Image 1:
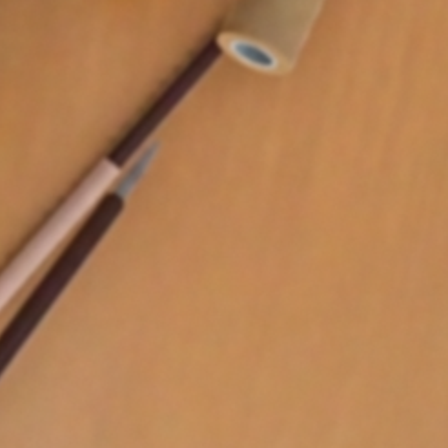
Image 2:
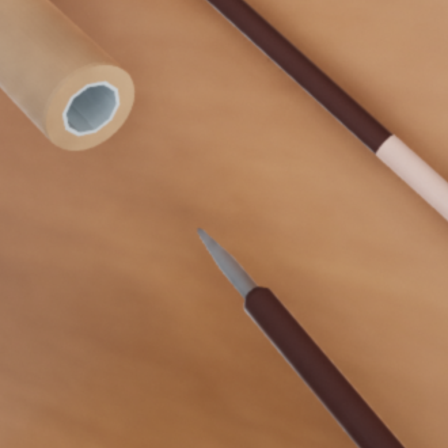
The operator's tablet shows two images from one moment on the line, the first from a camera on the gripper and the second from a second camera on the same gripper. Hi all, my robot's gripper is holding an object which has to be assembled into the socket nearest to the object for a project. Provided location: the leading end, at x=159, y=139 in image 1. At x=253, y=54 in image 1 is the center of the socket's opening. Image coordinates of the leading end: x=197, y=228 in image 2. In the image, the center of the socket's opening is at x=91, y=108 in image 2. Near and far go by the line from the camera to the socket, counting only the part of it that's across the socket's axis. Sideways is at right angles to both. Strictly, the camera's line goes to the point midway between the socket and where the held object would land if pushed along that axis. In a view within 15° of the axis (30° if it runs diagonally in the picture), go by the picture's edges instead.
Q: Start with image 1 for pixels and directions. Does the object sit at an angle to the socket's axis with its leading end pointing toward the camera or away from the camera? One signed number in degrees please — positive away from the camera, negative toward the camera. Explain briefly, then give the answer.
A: If it were straight, the object would be seen about 78° from end-on
It's seen about 77° from end-on
Its rear end leans 78 - 77 = 1° toward the camera, so its leading end points away from the camera
Answer: +1

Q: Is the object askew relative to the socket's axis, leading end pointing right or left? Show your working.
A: Leading end at x=159, y=139
30 mm back along its center line: x=41, y=299
If it were straight, that would be at x=70, y=317
The difference has a component of 33.9 px left
At about 6.73 px/mm, that's 33.9 / 6.73 = 5.0 mm
Its rear end leans asin(5.0 / 30) = 10° that way, so its leading end points right
Answer: right

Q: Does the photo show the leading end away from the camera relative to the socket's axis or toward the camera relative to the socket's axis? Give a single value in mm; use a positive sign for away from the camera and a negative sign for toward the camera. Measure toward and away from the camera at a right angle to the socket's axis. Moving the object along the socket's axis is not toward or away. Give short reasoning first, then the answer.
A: Image 1: leading end at x=159, y=139, socket at x=253, y=54
Image 2: leading end at x=197, y=228, socket at x=91, y=108
Let g be the gap along the axis, d the offset away from image 1's camera, and s the offset to the right in image 1
s ≈ -7.4 mm
In image 1 it looks 18.5 mm out along the axis: 0.94 g + 0.34 d + 0.01 s = 18.5
In image 2 it looks 1.3 mm across the axis (down is positive): -0.94 d - 0.33 s = 1.3
Solving: g = 19.3 mm, d = 1.2 mm
Answer: +1.2
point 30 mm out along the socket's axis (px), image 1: x=172, y=221
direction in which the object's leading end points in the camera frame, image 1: [0.58, -0.76, 0.28]
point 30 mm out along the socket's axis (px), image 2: x=238, y=253
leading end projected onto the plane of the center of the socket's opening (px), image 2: x=111, y=142
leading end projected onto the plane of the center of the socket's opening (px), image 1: x=211, y=36
